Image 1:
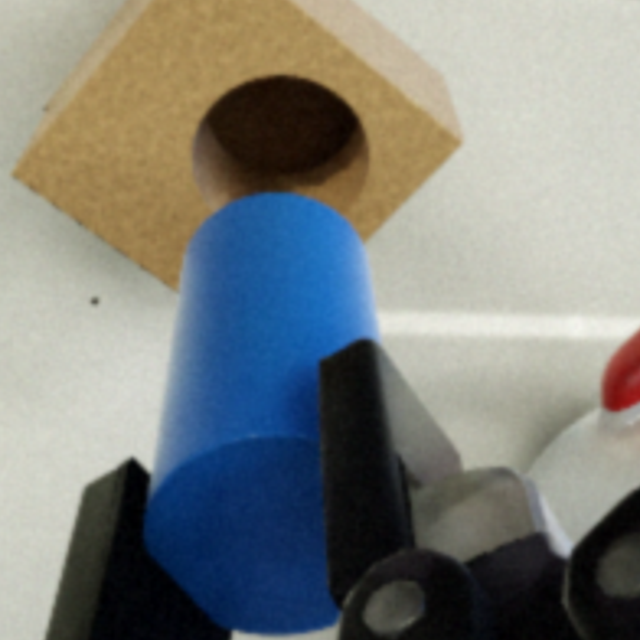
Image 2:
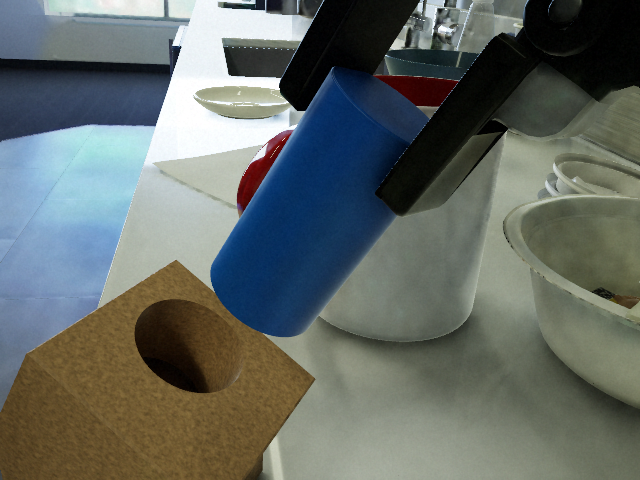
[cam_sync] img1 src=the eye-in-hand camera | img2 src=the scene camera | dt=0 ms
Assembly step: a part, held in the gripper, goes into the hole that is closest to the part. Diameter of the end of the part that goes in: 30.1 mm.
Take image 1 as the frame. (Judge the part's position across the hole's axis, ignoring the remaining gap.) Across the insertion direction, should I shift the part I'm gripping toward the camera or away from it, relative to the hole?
I should shift it toward the camera.
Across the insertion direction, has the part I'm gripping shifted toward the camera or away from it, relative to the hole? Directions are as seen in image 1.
It has shifted away from the camera.
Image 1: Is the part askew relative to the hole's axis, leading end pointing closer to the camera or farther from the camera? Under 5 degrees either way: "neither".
neither
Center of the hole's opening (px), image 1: [280, 160]
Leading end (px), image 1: [276, 276]
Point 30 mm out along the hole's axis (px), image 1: [276, 241]
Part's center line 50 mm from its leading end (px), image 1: [274, 493]
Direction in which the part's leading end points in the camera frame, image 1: [-0.02, -0.43, 0.90]
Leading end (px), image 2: [263, 292]
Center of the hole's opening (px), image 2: [191, 343]
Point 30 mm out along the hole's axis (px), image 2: [240, 270]
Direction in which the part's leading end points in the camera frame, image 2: [-0.52, 0.70, 0.49]
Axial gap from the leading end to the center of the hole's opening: 25.1 mm
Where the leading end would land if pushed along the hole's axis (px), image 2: [221, 349]
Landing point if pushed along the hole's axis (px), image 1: [279, 206]
